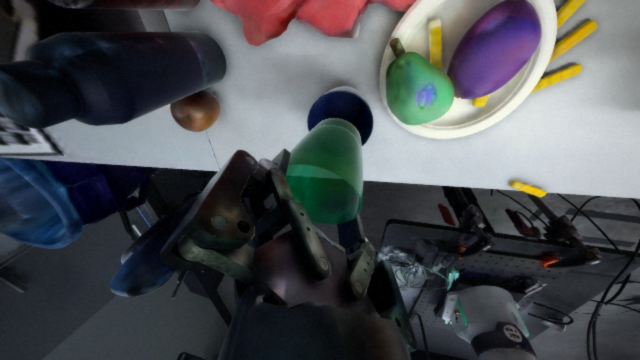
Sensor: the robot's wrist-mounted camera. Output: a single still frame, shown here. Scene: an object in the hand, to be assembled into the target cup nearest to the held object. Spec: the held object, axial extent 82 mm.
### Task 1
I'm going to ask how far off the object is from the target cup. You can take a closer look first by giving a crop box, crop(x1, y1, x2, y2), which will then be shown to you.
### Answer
crop(280, 40, 440, 200)
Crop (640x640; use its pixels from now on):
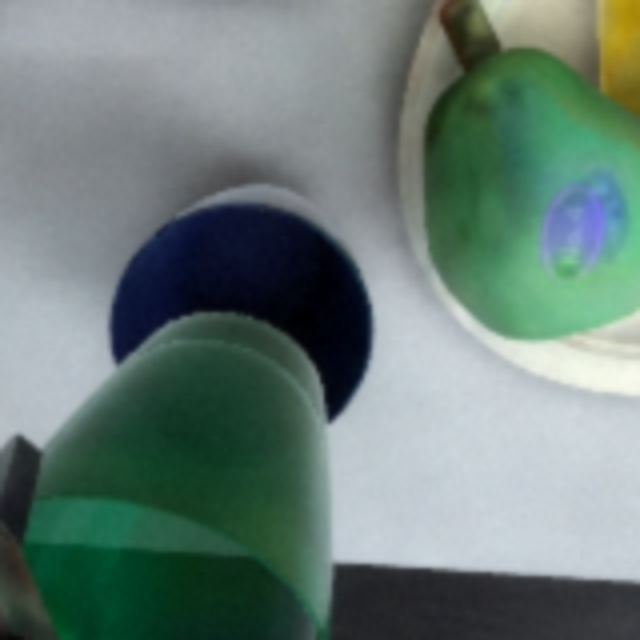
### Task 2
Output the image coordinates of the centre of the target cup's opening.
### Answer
(238, 340)
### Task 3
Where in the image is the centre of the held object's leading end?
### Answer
(227, 393)
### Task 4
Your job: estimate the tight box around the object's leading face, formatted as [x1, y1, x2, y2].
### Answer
[135, 309, 324, 466]
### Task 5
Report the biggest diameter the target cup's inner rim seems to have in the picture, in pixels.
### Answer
254 px
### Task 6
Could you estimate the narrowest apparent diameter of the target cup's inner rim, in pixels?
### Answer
243 px
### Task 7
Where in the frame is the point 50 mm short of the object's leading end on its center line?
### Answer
(180, 528)
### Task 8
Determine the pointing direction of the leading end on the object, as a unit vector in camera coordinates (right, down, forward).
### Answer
[0.26, -0.73, 0.63]
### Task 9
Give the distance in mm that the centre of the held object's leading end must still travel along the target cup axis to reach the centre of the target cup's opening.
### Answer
Unclear at this size: about 24 to 53 mm. A closer look would help.
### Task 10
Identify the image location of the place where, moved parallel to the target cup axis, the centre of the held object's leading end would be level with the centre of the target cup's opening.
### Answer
(241, 340)
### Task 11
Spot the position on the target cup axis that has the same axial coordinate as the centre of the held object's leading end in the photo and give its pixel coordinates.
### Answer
(224, 393)
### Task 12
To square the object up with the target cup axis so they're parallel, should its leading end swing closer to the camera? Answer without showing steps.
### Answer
no
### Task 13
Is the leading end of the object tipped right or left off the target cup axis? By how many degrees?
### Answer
right, 3°
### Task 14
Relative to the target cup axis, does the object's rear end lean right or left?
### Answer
left
